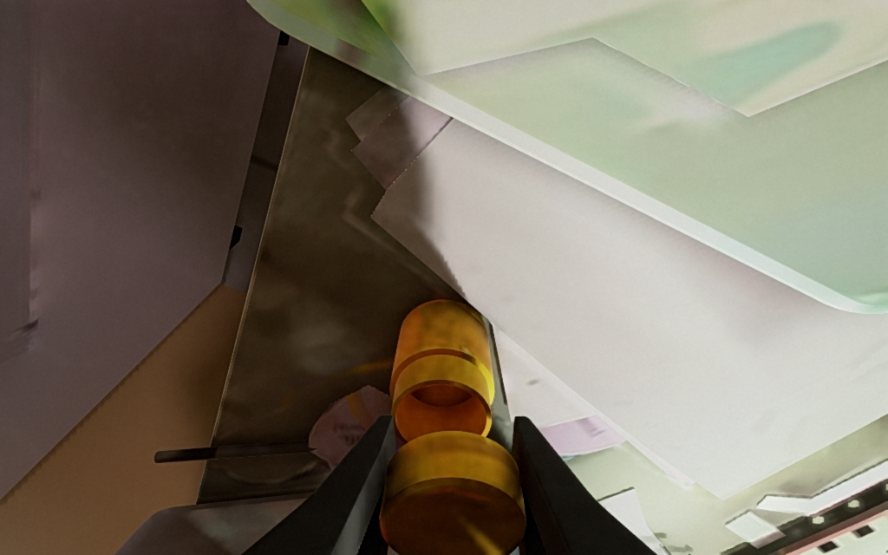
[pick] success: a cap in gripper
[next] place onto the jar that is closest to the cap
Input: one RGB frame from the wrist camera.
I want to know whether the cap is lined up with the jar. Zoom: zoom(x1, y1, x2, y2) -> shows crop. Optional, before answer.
zoom(310, 315, 550, 555)
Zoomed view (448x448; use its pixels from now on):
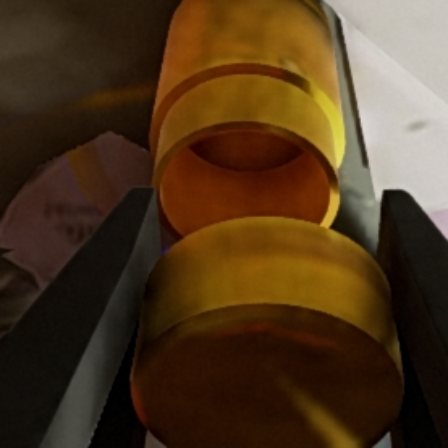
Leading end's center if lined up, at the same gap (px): (241, 293)
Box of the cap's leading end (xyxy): [143, 216, 392, 388]
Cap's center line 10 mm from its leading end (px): (266, 389)
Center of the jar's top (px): (245, 196)
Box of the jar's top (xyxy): [151, 121, 339, 263]
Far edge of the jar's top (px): (244, 264)
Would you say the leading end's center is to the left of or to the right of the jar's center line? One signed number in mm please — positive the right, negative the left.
2.9
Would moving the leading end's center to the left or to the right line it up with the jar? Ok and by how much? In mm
2.9 mm left
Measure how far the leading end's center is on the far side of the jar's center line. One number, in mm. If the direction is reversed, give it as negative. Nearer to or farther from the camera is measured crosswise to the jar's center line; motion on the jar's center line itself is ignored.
2.3
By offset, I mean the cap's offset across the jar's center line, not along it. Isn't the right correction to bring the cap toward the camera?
Yes
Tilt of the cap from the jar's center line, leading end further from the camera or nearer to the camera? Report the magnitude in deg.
1° nearer
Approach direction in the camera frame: [0.02, -0.44, 0.90]
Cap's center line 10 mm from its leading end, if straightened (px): (267, 389)
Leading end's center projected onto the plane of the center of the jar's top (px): (267, 210)
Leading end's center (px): (267, 308)
